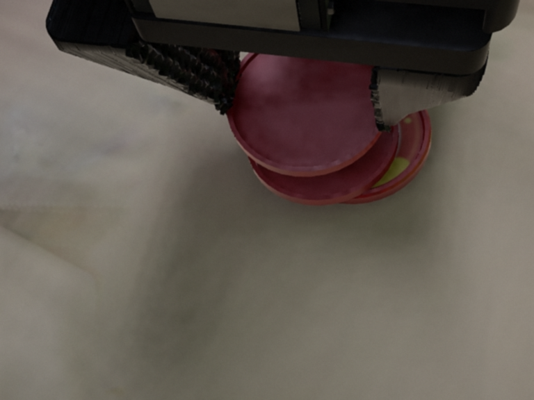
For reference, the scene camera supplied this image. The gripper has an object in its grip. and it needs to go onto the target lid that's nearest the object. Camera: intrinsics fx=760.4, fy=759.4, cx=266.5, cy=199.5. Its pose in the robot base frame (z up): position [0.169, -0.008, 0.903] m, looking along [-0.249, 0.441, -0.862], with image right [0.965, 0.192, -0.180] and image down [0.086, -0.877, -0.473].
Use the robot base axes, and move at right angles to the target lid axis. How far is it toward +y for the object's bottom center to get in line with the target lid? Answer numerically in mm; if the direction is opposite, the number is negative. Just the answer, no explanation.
-0.4
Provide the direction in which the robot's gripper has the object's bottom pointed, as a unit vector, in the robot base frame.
[-0.06, 0.11, -0.99]
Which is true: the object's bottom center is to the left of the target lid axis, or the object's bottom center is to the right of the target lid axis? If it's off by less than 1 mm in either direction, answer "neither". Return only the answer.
Left
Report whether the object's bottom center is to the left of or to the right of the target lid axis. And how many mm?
2.0 mm left
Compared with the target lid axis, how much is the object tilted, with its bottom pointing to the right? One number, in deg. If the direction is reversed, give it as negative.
-1
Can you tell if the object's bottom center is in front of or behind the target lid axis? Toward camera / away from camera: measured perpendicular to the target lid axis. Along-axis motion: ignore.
Behind
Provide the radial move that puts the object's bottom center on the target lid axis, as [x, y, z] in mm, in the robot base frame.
[2.2, -0.4, 0.0]
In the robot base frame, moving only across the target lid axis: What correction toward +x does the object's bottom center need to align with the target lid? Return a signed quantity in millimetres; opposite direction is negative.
2.2
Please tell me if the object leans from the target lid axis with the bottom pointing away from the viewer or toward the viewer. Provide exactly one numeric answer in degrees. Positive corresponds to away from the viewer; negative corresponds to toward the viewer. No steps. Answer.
7
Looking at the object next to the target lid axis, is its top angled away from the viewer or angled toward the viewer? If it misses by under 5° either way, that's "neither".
Toward
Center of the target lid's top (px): [320, 132]
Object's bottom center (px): [307, 103]
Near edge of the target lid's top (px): [335, 198]
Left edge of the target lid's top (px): [245, 149]
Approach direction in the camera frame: [0.18, 0.47, 0.86]
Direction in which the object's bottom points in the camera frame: [0.15, 0.37, 0.92]
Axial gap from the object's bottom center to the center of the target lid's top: 15.3 mm
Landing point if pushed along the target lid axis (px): [314, 130]
